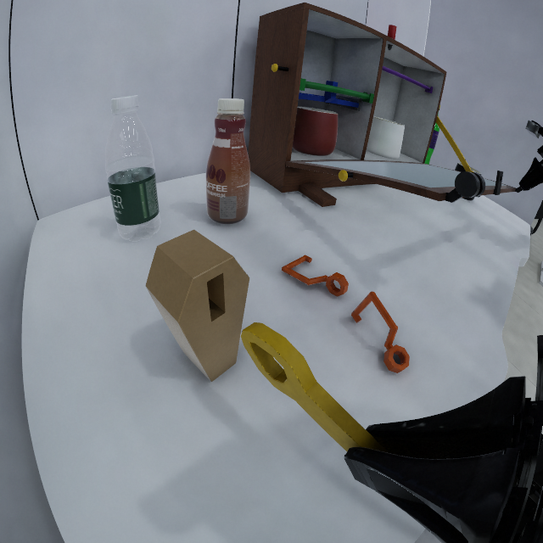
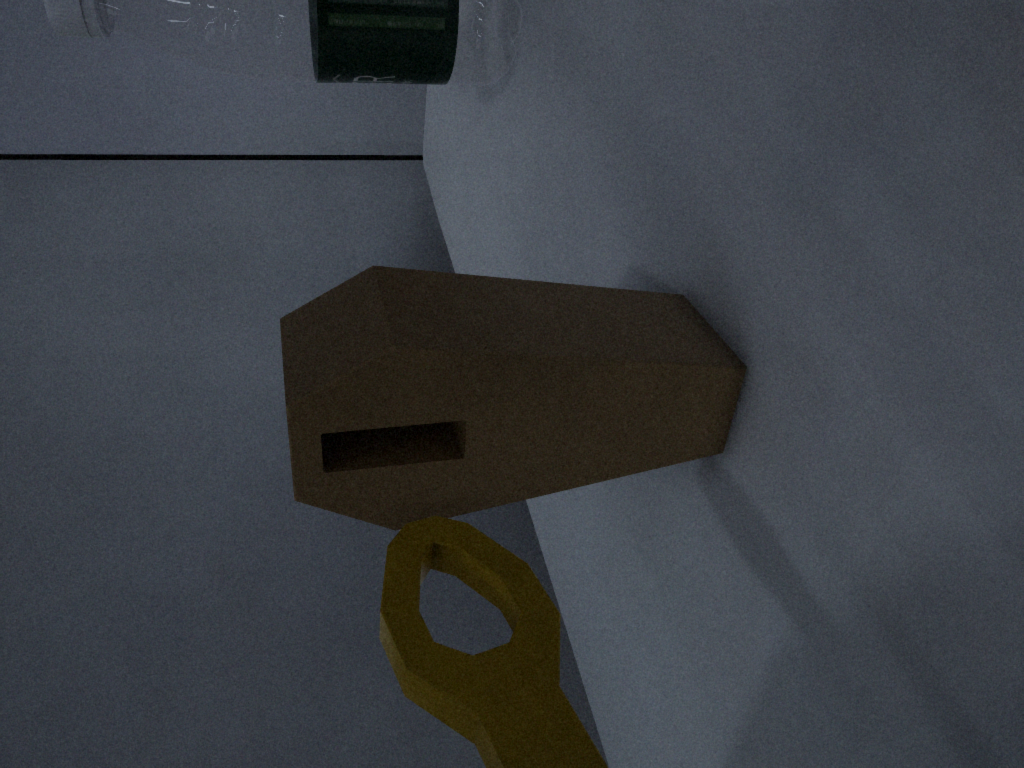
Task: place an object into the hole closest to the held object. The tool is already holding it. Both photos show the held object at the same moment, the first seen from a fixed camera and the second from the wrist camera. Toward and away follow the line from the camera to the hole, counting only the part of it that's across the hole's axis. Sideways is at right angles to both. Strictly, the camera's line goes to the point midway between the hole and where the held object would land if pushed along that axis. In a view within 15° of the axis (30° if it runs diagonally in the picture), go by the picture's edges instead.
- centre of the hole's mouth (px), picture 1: [216, 298]
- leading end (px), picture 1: [247, 329]
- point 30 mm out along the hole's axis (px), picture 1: [257, 331]
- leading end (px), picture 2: [419, 533]
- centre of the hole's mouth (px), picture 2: [395, 446]
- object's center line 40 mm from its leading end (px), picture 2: [514, 709]
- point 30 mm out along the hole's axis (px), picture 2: [418, 546]
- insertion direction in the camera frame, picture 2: [-0.25, -0.56, 0.79]
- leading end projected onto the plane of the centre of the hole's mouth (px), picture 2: [400, 451]
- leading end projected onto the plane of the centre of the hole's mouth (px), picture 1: [214, 301]
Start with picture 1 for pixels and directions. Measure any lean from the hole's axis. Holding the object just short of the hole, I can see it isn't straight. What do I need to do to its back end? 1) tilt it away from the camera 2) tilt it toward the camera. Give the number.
2
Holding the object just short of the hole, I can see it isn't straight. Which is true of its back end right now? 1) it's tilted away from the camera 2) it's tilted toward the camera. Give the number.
1
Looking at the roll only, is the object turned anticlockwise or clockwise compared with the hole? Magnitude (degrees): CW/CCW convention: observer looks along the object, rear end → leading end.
clockwise, 1°
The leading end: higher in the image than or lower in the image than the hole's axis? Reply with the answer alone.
lower
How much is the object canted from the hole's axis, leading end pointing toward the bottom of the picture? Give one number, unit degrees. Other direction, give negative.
-9
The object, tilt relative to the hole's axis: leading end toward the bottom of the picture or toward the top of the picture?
up
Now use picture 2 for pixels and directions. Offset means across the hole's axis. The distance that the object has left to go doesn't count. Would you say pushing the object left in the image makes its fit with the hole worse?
No
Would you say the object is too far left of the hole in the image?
No
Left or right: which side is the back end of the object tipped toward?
Right
